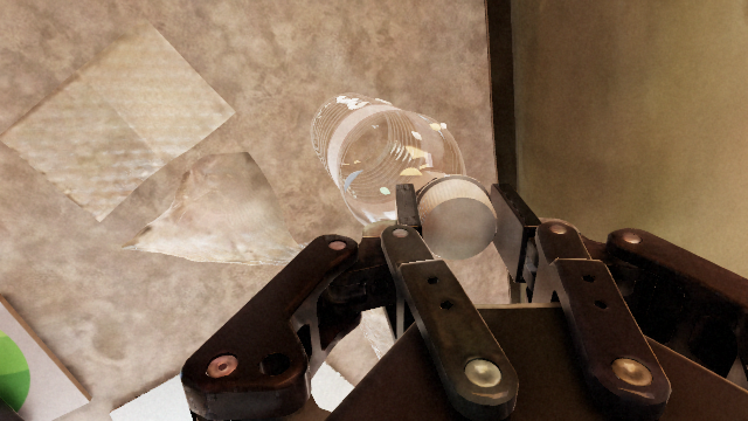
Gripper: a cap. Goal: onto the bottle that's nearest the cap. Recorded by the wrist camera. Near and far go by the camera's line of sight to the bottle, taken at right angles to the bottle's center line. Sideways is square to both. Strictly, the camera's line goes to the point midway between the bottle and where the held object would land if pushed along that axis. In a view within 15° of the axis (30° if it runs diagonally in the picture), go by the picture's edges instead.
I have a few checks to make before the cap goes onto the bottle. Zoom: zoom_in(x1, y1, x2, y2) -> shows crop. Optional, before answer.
zoom_in(390, 150, 510, 270)
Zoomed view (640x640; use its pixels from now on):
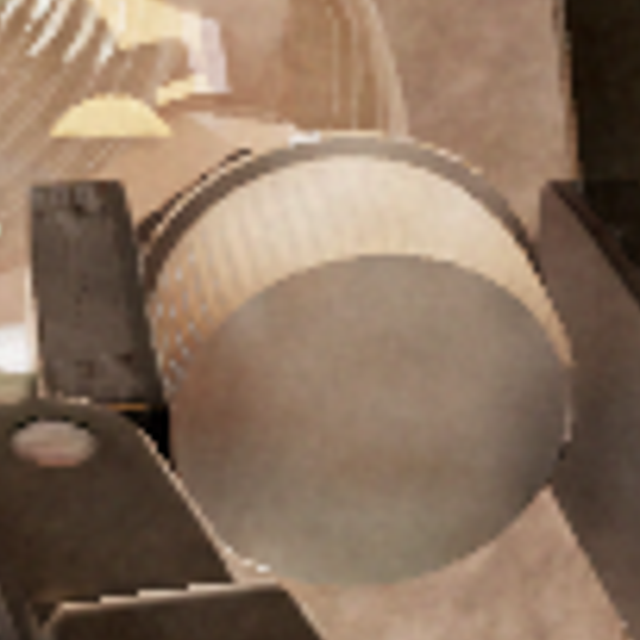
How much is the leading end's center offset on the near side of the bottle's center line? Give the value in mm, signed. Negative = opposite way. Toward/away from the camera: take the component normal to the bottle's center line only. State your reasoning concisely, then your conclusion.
Leading end at (331, 318), bottle at (261, 298)
Gap along the axis ≈ 7.0 mm
Pushed straight on, it lands at (293, 289)
Its miss has a component of 19.2 px to the far side
Scale that way ≈ 11.38 px/mm
Offset = 19.2 / 11.38 = 1.7 mm
=> -1.7
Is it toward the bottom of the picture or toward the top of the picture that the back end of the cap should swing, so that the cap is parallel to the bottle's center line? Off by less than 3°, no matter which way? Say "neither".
Up
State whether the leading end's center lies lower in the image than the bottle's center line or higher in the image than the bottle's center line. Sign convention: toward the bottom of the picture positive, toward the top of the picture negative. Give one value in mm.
-2.1
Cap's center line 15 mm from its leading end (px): (367, 422)
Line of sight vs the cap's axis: 30°
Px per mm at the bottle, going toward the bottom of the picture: 13.1
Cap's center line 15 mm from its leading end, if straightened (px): (423, 389)
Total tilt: 17°
